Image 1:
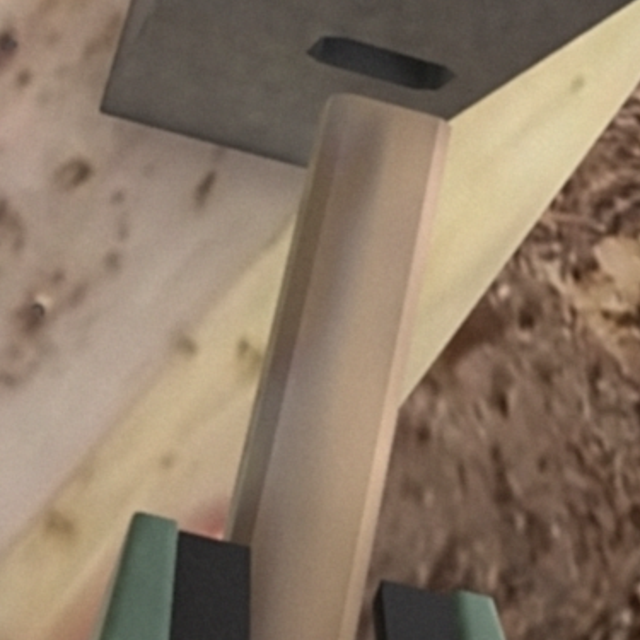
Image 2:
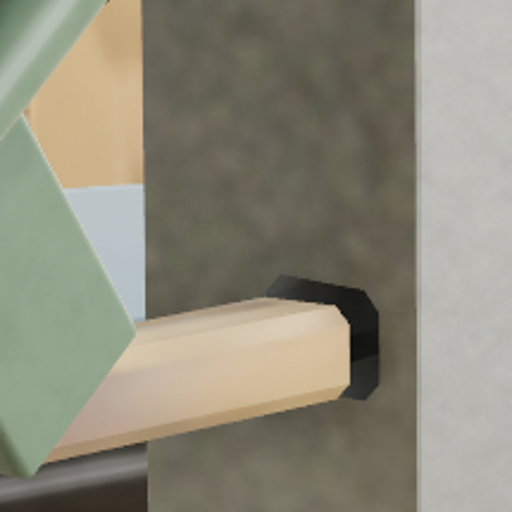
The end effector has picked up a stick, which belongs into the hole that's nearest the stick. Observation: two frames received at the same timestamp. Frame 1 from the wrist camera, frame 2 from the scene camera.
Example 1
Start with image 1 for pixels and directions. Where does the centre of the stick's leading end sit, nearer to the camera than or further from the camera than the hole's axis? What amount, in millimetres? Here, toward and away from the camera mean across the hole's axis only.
0 mm

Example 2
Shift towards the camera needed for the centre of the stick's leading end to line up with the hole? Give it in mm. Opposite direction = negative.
0

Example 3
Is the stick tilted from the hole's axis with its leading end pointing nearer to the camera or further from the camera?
Further

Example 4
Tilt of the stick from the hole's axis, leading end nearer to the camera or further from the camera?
Further

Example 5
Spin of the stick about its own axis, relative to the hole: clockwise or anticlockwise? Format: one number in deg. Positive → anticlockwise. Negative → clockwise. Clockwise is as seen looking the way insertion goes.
3

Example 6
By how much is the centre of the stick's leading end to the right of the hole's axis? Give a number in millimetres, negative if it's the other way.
2

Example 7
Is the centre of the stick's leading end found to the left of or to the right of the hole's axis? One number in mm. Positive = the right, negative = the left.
2
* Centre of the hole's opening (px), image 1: x=380, y=64
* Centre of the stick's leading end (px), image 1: x=386, y=118
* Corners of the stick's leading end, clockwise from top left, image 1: x=335, y=89, x=456, y=122, x=433, y=145, x=318, y=114
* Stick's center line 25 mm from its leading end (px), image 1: x=342, y=325
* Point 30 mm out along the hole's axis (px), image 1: x=326, y=310
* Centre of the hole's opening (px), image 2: x=322, y=337
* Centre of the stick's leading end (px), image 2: x=300, y=347
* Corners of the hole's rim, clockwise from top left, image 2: x=265, y=271, x=379, y=293, x=379, y=404, x=266, y=380
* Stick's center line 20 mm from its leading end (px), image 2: x=187, y=371
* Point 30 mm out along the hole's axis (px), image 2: x=154, y=388
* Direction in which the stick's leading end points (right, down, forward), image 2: [0.66, -0.10, 0.75]
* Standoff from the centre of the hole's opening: 6 mm
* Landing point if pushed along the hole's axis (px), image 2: x=335, y=337
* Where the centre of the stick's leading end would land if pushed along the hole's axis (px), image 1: x=396, y=67
